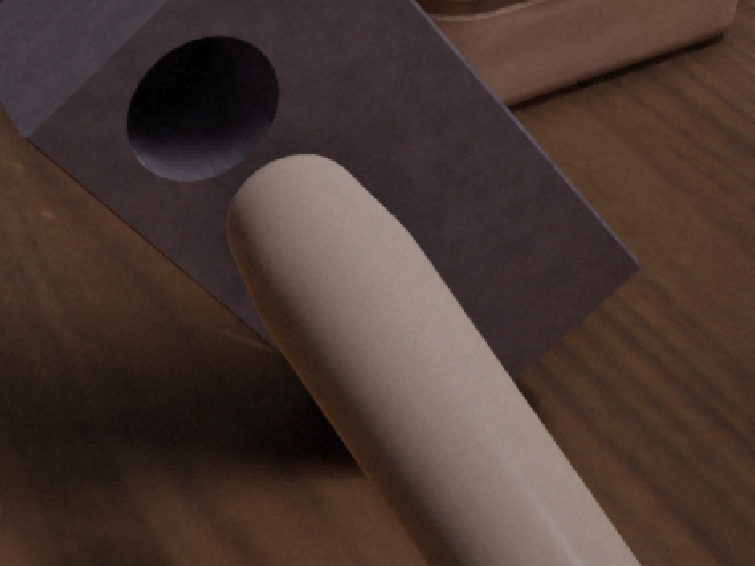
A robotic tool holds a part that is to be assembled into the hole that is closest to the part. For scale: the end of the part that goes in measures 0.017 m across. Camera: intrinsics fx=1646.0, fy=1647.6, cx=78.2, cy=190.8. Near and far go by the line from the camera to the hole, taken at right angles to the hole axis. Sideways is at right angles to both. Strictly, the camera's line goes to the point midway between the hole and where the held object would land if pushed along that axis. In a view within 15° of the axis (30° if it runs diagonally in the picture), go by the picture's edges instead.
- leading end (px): x=279, y=196
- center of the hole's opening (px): x=203, y=110
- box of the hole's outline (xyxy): [126, 36, 278, 181]
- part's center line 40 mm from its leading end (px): x=467, y=470
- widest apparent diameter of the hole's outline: 164 px
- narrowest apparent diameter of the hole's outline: 130 px
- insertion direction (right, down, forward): [-0.32, -0.51, 0.80]
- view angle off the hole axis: 37°
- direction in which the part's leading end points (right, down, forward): [-0.33, -0.60, 0.73]
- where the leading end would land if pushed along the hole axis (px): x=226, y=132
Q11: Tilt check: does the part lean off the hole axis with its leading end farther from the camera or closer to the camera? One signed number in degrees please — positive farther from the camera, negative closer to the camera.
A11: -6
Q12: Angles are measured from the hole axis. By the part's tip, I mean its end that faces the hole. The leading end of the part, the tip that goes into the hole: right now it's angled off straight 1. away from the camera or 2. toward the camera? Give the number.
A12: 2
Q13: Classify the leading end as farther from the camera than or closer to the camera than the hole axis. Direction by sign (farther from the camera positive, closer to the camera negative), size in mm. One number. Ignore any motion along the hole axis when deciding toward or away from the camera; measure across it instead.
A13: 4
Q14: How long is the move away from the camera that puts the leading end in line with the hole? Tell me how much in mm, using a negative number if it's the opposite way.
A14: -4
